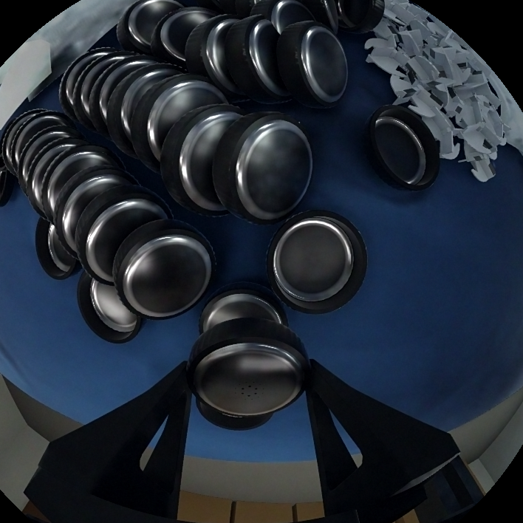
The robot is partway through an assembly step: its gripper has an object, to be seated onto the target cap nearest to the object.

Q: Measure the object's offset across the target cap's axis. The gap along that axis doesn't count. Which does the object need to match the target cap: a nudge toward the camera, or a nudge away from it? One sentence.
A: It needs a nudge toward the camera.
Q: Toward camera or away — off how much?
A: 1.9 mm away from the camera.
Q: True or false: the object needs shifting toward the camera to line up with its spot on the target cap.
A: True
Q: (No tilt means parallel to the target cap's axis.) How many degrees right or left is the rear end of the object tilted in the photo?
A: 5° right.
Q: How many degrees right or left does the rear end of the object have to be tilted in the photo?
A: 5° left.
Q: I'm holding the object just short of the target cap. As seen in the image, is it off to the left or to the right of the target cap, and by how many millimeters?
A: To the right, 4.8 mm
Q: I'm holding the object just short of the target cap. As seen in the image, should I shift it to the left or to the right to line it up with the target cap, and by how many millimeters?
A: To the left, 4.8 mm
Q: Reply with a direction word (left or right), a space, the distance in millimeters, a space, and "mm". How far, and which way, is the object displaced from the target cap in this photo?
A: right 4.8 mm
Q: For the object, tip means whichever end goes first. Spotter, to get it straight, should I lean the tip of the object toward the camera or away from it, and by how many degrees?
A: Away from the camera, 7°
